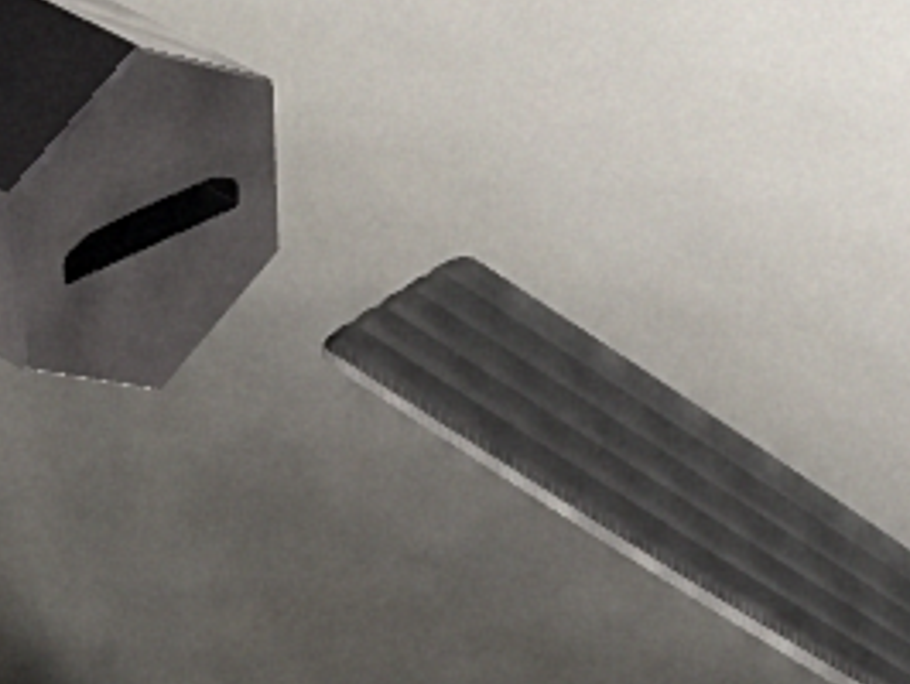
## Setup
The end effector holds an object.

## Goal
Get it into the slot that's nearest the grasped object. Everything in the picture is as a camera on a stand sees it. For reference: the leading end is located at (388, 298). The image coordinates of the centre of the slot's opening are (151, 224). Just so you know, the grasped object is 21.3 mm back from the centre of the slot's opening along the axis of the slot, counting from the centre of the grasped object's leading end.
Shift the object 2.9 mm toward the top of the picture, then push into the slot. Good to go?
No. That move goes the wrong way. Swing the object's rear end 5° toward the top of the picture and 10° to the near side, pivoting on its leading end. Twist it 3° clockwise, as seen from its rear end. Shift the object 2.9 mm toward the bottom of the picture. Then guide it straight in.
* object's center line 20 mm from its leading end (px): (621, 452)
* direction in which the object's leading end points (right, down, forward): [-0.79, -0.52, 0.32]
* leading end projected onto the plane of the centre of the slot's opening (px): (167, 184)
